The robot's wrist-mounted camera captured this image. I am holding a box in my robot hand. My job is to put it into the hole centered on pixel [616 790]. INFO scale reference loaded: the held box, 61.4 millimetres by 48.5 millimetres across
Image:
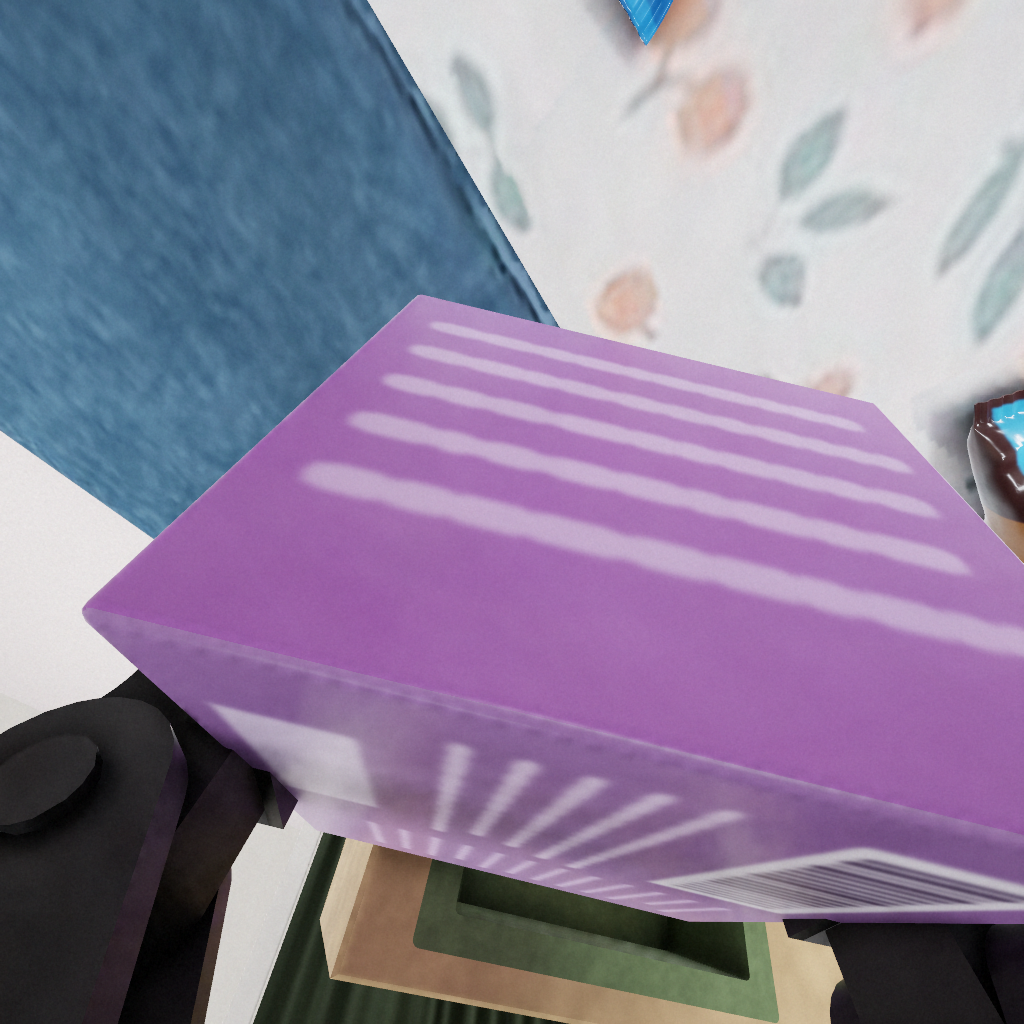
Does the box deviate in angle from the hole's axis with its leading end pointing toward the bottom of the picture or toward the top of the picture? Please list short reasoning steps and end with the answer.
Leading end at (524, 716)
50 mm back along its center line: (605, 565)
If it were straight, that would be at (709, 634)
The difference has a component of 83.1 px toward the top of the picture
At about 9.09 px/mm, that's 83.1 / 9.09 = 9.1 mm
Its tail end leans asin(9.1 / 50) = 10° that way, so its leading end points toward the bottom of the picture
Answer: down
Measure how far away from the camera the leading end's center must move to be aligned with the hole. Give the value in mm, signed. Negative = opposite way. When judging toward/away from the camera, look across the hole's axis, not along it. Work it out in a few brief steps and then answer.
Leading end at (524, 716), hole at (616, 790)
Gap along the axis ≈ 9.9 mm
Pushed straight in, it lands at (505, 724)
Its miss has a component of 94.7 px nearer to the camera
Scale that way ≈ 4.01 px/mm
Offset = 94.7 / 4.01 = 23.6 mm
Answer: 23.6
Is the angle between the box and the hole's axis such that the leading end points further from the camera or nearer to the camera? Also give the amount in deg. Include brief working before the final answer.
Leading end at (524, 716)
50 mm back along its center line: (605, 565)
If it were straight, that would be at (709, 634)
The difference has a component of 63.1 px nearer to the camera
At about 6.82 px/mm, that's 63.1 / 6.82 = 9.3 mm
Its tail end leans asin(9.3 / 50) = 11° that way, so its leading end points further from the camera
Answer: further, 11°
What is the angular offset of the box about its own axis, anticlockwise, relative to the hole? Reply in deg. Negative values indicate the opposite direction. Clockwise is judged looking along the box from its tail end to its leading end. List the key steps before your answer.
Across its leading end, its midline runs from (374, 680) to (674, 753)
Matched to the hole, that would run from (374, 680) to (674, 752)
So it's rolled about 0°
Answer: 0
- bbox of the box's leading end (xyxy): [312, 582, 691, 922]
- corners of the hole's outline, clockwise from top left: (510, 638), (717, 714), (750, 981), (454, 913)
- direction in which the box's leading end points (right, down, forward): [-0.17, 0.69, 0.70]
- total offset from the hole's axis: 28.8 mm
